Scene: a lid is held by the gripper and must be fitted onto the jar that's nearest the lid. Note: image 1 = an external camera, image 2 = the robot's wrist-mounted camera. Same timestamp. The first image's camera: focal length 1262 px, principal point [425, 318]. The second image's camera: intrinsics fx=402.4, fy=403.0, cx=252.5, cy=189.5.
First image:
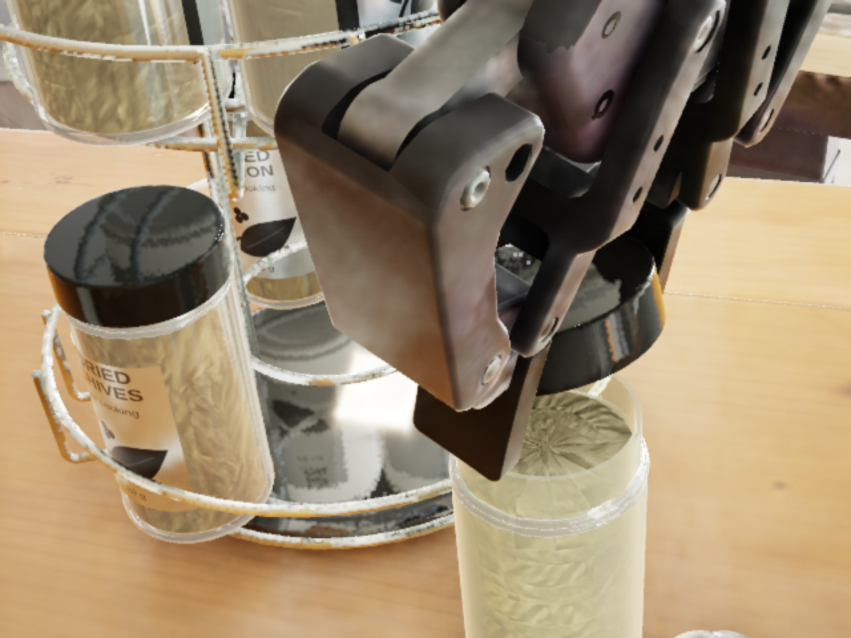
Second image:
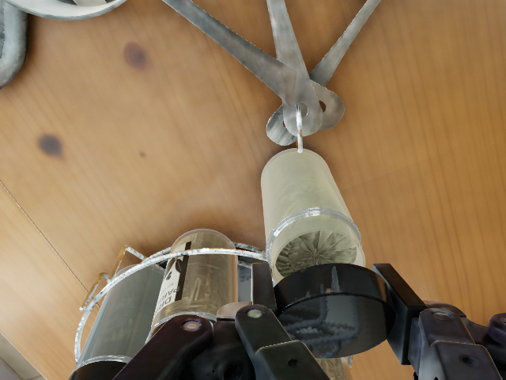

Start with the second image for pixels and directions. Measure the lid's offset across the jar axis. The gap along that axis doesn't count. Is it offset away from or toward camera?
Toward

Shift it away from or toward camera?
Away

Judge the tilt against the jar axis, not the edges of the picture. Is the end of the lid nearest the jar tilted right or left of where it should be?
right

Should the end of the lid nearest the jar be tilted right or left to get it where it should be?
left

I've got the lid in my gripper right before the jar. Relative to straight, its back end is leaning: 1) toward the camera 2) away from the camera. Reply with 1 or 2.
2
